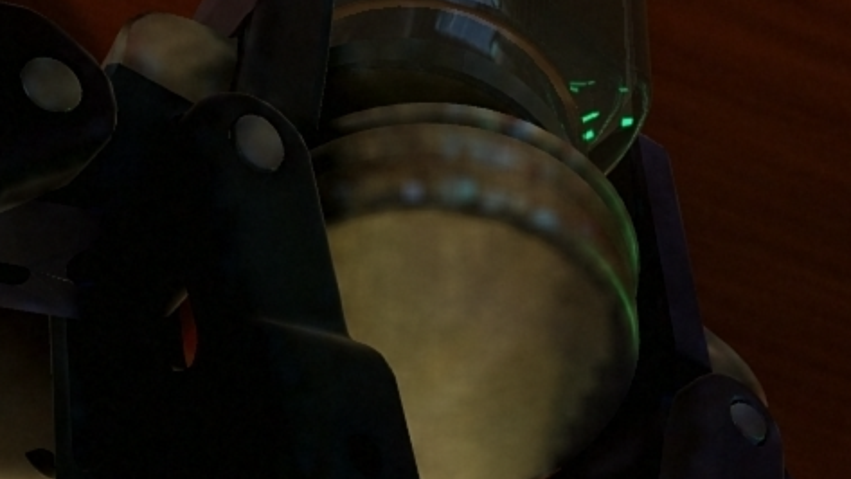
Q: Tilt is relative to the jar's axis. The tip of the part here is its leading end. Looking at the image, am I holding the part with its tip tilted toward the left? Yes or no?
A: Yes
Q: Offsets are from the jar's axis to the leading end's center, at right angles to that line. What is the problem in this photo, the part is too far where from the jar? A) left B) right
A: B
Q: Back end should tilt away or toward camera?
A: toward
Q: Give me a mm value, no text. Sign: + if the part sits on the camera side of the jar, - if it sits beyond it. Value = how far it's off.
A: -1.3
